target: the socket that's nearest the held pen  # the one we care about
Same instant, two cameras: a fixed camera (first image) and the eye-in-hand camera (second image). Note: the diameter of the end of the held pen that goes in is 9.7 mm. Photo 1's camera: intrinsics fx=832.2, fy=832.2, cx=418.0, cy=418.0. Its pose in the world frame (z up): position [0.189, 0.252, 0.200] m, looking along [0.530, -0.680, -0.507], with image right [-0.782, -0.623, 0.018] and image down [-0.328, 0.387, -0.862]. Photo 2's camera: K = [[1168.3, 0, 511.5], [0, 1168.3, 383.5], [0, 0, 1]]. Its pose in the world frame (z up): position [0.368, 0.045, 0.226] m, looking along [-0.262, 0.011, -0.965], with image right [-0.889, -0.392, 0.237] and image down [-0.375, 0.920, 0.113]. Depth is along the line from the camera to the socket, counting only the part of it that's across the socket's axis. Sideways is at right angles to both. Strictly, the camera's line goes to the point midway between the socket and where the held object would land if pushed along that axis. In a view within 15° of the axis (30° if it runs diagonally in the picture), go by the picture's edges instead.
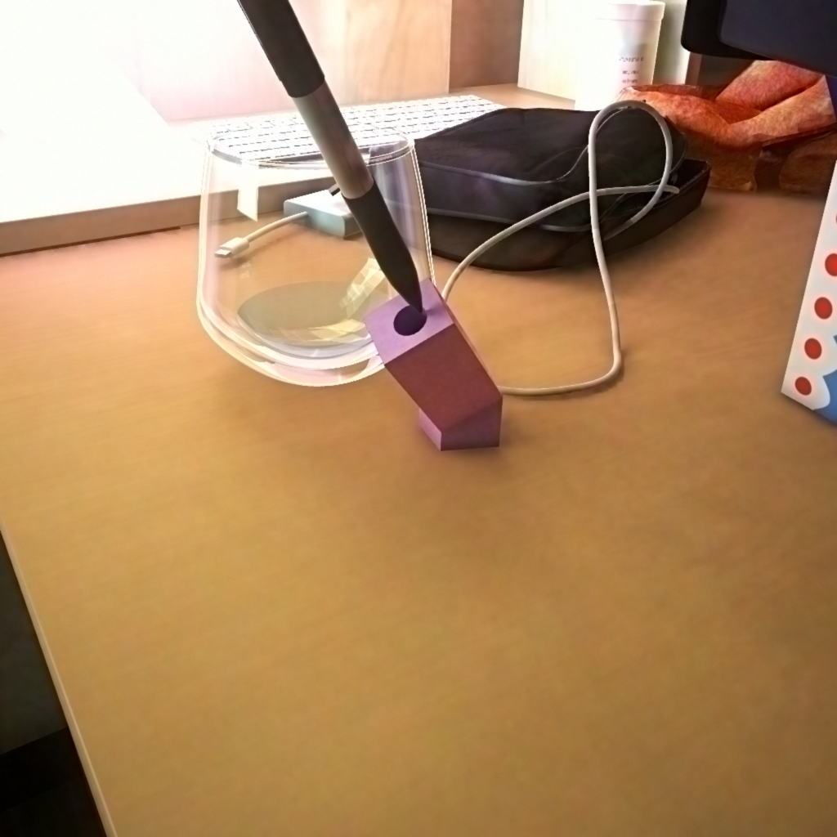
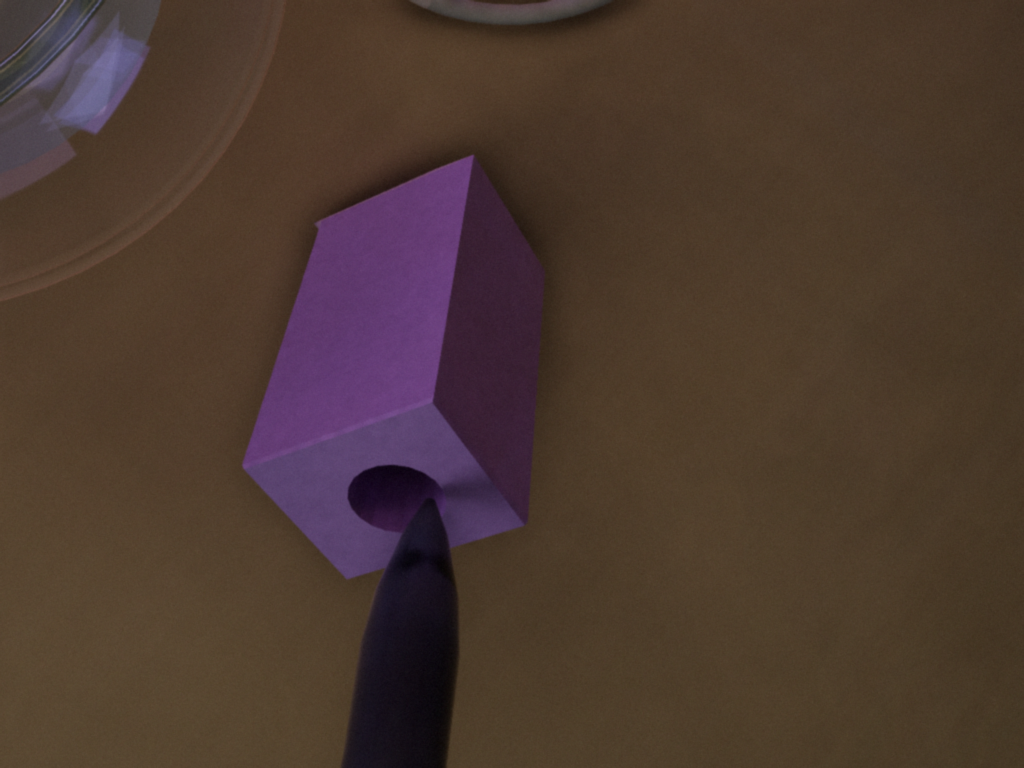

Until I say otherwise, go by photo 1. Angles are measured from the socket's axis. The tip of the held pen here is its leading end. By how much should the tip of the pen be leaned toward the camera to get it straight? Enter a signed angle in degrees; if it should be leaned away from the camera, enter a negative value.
-6°

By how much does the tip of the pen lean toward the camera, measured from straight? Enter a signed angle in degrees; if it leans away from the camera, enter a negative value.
6°

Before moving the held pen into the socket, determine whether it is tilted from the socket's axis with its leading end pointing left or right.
left

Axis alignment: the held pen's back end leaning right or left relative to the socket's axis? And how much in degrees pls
right, 6°
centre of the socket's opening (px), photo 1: x=410, y=320
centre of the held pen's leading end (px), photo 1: x=420, y=311
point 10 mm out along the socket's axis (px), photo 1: x=397, y=302
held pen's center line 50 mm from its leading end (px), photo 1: x=358, y=188
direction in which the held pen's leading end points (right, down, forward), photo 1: [0.33, 0.55, 0.77]
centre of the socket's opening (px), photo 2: x=397, y=499
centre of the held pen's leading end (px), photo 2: x=429, y=502
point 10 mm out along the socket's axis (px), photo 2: x=384, y=567
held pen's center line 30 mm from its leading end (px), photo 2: x=402, y=711
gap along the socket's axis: 1.7 mm
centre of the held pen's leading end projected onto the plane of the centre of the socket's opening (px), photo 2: x=431, y=491
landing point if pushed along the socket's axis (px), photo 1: x=422, y=313

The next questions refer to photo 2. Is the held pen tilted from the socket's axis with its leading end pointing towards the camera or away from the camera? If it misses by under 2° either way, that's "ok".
away

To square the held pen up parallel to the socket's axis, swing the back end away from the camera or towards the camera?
away
